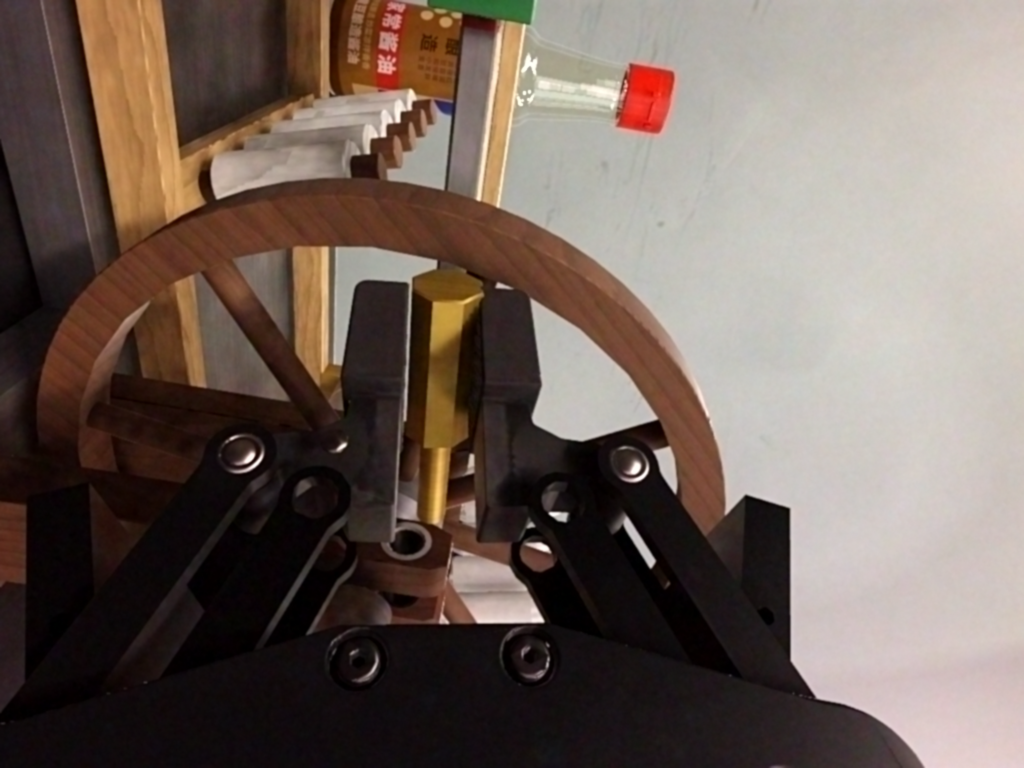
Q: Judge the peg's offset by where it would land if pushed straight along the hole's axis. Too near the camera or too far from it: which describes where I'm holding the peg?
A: Too far from it.
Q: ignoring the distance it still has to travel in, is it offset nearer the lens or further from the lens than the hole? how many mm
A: further from the lens, 1.8 mm
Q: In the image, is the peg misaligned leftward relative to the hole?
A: No
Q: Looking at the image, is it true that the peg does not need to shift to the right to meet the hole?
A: Yes
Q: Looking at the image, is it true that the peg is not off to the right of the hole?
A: No
